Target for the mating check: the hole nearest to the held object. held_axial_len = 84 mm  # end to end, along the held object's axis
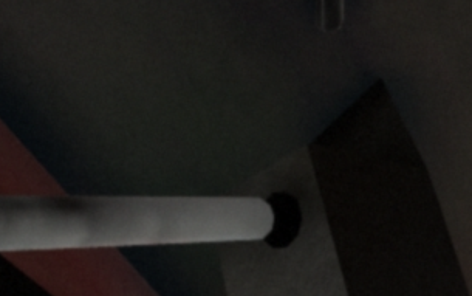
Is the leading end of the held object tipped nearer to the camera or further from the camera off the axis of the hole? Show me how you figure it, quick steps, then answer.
Leading end at [259, 218]
30 mm back along its center line: [116, 221]
If it were straight, that would be at [103, 197]
The difference has a component of 14.7 px nearer to the camera
At about 4.49 px/mm, that's 14.7 / 4.49 = 3.3 mm
Its tail end leans asin(3.3 / 30) = 6° that way, so its leading end points further from the camera
So: Further

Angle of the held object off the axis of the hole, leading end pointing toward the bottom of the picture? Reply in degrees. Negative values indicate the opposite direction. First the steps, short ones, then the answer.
Leading end at [259, 218]
30 mm back along its center line: [116, 221]
If it were straight, that would be at [103, 197]
The difference has a component of 21.6 px toward the bottom of the picture
At about 7.66 px/mm, that's 21.6 / 7.66 = 2.8 mm
Its tail end leans asin(2.8 / 30) = 5° that way, so its leading end points toward the top of the picture
So: -5

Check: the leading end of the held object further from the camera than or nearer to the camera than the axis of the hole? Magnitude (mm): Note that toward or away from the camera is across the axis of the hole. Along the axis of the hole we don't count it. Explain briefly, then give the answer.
Leading end at [259, 218], hole at [279, 219]
Gap along the axis ≈ 2.0 mm
Pushed straight in, it lands at [268, 219]
Its miss has a component of 11.3 px further from the camera
Scale that way ≈ 4.68 px/mm
Offset = 11.3 / 4.68 = 2.4 mm
So: 2.4 mm further

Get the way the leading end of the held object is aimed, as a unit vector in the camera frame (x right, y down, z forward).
[0.67, 0.10, 0.74]

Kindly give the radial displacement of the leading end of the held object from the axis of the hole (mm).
2.4
